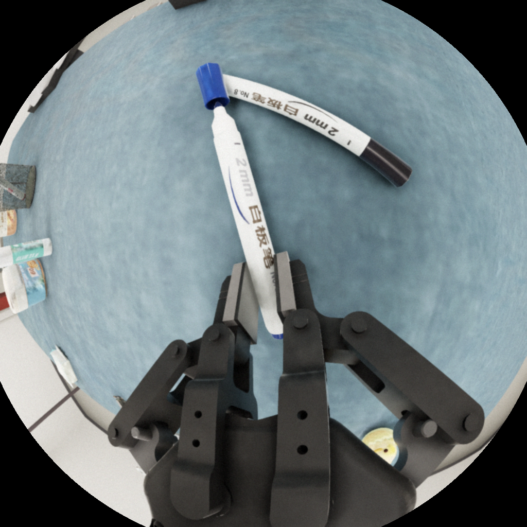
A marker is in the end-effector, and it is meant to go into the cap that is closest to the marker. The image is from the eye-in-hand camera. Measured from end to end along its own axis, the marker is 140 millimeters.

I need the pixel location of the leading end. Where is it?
(217, 102)
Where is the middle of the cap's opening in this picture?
(217, 103)
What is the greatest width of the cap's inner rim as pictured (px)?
22 px
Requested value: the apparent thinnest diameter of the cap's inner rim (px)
11 px
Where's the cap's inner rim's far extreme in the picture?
(218, 108)
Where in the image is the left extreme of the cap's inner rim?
(206, 106)
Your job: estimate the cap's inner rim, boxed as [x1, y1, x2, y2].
[206, 97, 228, 109]
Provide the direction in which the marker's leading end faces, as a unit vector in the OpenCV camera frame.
[-0.27, -0.95, -0.16]
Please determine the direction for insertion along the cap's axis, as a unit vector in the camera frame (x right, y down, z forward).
[-0.26, -0.93, -0.27]
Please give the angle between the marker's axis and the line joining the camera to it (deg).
51 degrees
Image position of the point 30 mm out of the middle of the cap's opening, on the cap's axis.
(229, 145)
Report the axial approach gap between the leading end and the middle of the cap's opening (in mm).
0.1 mm
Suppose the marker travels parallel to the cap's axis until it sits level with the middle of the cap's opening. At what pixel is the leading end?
(217, 102)
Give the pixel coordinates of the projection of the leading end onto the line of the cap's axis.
(217, 103)
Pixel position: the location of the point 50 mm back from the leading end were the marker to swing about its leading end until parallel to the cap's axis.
(237, 177)
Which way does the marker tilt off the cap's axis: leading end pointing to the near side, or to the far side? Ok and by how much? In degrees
Far side, 6 degrees
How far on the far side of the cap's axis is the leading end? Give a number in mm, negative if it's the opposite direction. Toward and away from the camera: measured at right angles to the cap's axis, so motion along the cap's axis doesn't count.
-1.7
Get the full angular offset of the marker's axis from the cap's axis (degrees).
6 degrees
